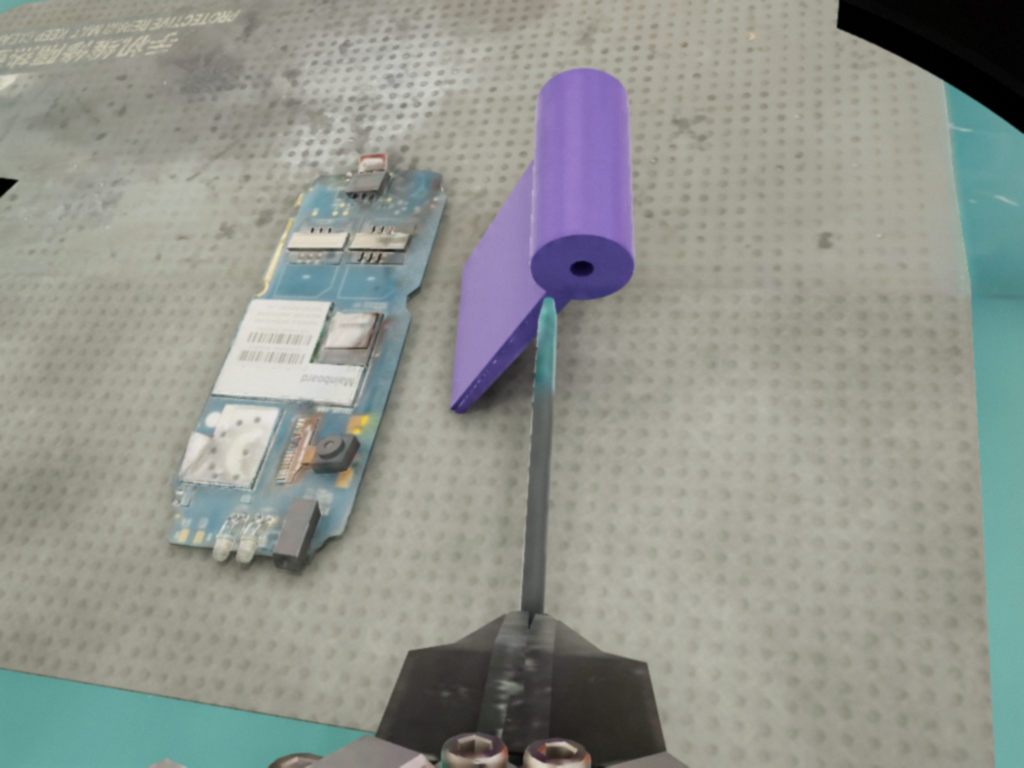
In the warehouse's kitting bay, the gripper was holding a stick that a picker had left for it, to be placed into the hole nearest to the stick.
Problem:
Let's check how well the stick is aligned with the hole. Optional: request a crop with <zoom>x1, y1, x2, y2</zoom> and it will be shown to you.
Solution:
<zoom>460, 190, 710, 440</zoom>
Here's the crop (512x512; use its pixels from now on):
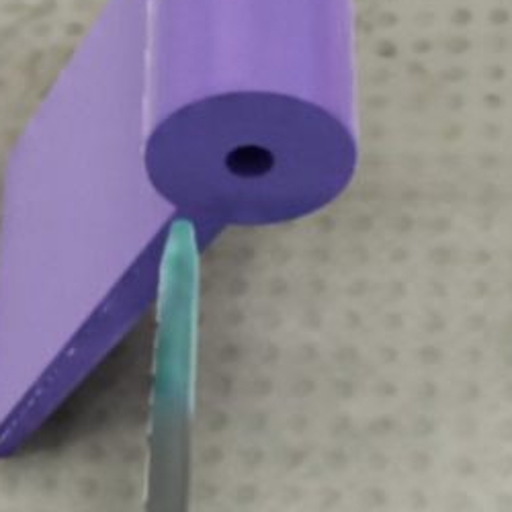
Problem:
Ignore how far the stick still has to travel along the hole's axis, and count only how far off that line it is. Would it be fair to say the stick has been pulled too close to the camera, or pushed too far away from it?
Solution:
pushed
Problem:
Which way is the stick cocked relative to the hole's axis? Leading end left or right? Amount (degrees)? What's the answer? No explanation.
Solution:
1° right
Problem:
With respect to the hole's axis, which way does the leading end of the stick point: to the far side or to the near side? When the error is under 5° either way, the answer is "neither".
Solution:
neither
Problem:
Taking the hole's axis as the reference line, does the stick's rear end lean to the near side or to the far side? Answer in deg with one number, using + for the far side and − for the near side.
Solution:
1
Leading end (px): (181, 225)
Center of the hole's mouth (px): (249, 161)
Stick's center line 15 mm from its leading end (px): (174, 363)
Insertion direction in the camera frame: [0.04, -0.85, 0.53]
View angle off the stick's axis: 54°
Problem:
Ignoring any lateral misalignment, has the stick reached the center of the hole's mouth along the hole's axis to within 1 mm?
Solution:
No
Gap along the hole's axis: 3 mm
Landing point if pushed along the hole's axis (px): (182, 197)
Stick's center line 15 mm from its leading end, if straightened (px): (178, 362)
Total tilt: 1°
